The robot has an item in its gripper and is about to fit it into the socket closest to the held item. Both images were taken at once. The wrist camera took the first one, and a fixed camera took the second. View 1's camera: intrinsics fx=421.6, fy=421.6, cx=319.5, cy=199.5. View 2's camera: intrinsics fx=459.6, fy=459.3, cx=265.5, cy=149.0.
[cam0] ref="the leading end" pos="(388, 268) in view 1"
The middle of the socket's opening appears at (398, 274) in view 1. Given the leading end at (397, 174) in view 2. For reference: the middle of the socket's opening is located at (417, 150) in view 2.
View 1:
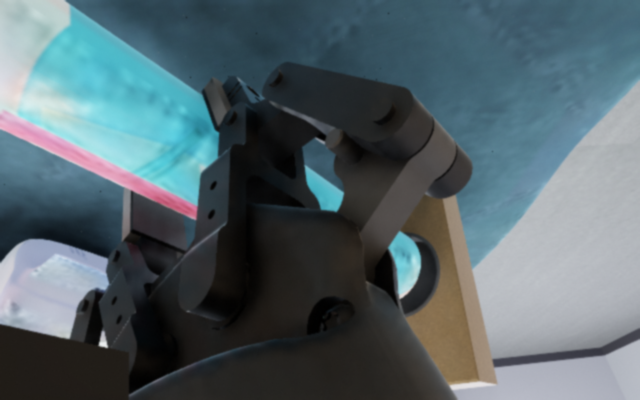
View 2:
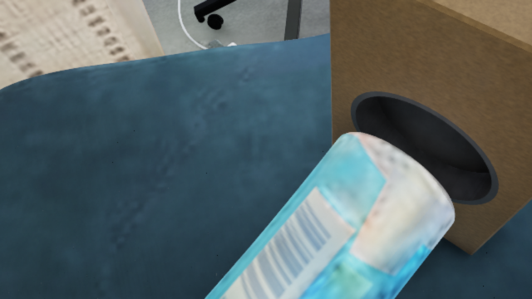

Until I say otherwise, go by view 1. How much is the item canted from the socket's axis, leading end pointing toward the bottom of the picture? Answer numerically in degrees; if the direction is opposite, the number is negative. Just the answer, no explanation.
4

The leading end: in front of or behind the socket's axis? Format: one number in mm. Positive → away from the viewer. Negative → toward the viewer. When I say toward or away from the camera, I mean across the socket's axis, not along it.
-0.5
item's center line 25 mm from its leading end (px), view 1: (364, 255)
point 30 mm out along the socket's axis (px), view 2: (368, 216)
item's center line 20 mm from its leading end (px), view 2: (361, 219)
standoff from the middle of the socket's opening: 11.9 mm
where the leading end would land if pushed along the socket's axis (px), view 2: (416, 149)
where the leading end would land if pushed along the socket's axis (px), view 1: (399, 273)
